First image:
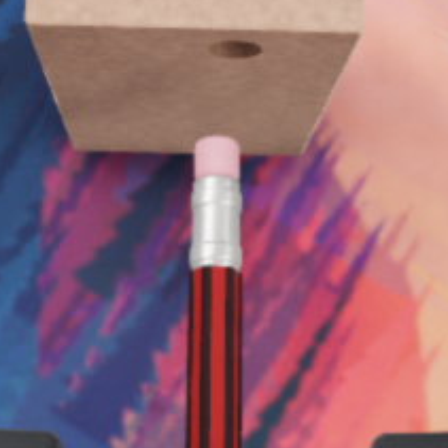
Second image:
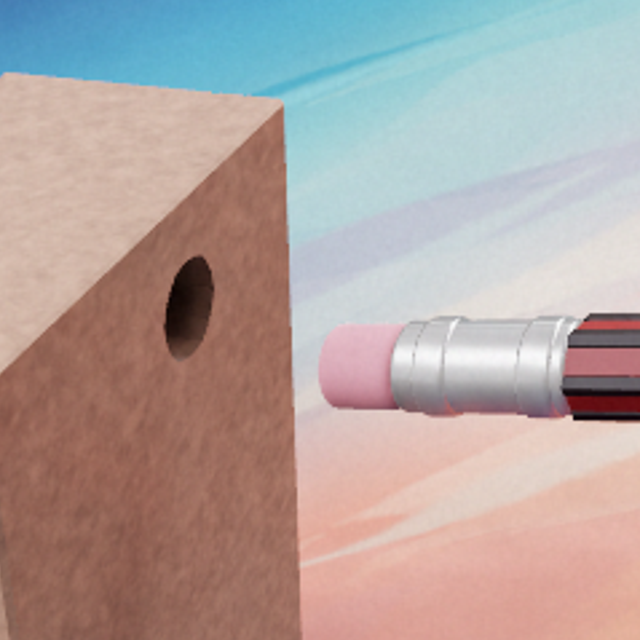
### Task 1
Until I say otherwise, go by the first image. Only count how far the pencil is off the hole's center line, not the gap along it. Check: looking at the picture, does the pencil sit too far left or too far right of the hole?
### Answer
Too far left

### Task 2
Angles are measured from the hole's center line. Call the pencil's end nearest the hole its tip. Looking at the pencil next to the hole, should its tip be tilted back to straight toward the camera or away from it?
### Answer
Its tip should be tilted back toward the camera.

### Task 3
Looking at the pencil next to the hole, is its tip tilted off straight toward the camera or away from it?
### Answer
Its tip is tilted off away from the camera.

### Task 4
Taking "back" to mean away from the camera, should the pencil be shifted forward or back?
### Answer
forward
